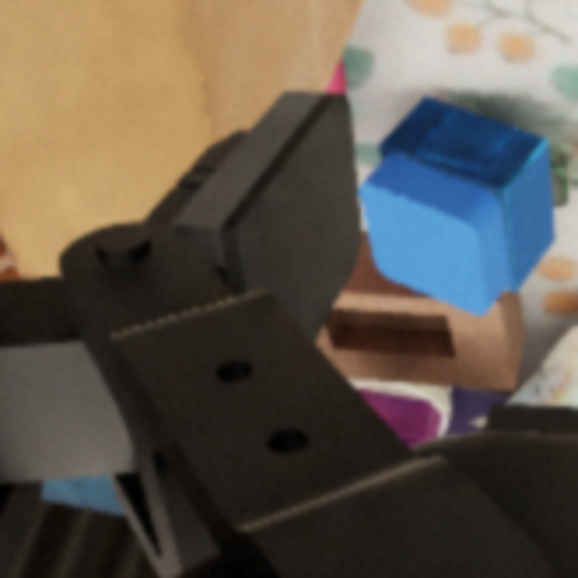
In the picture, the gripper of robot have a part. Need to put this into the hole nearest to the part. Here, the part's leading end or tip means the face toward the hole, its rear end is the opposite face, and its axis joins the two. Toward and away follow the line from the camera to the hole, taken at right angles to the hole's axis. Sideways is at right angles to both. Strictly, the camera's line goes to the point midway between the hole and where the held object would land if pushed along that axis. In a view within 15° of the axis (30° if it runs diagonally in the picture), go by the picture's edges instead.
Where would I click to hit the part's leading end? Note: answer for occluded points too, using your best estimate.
(372, 396)
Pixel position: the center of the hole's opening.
(388, 332)
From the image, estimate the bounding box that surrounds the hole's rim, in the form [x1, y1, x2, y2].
[318, 307, 456, 357]
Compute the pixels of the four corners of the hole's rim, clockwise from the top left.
(318, 307), (447, 315), (456, 357), (332, 348)
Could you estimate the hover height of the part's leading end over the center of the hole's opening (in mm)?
34.5
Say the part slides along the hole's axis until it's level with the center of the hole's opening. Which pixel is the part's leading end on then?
(386, 339)
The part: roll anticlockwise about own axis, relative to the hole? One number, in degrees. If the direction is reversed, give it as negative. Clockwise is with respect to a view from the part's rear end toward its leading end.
-2
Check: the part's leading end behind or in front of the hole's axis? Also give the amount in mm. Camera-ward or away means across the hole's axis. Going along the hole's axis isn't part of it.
Can't tell exactly from this view: somewhere between 2.0 mm in front and 11.0 mm behind. A closer look or another angle would help.
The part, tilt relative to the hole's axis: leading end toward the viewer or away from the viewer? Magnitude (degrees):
24 deg toward
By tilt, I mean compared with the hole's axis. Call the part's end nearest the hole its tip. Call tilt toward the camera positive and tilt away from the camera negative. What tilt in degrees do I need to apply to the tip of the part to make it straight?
-24°
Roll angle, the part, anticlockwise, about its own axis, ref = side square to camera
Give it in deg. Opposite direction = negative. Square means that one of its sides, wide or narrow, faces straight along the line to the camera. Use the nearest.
16
